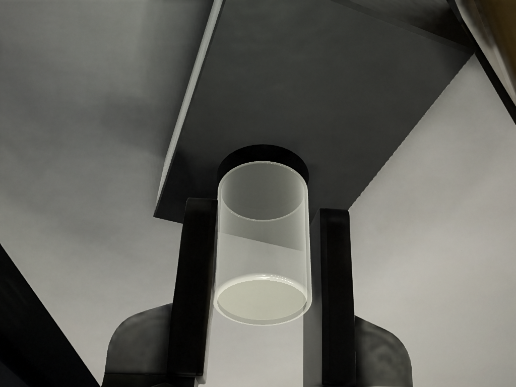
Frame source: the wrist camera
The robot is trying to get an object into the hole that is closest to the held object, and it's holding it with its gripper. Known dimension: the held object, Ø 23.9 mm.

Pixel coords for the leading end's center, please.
x=262, y=193

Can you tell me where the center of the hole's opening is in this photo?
x=262, y=179

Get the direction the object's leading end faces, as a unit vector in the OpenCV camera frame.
[0.01, -0.73, 0.68]

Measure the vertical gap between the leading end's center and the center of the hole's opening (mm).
2.9 mm

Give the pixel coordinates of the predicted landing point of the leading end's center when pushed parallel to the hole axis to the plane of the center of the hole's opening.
x=262, y=185

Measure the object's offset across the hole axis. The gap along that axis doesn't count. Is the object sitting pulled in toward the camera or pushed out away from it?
Pushed out away from the camera, 2.3 mm.
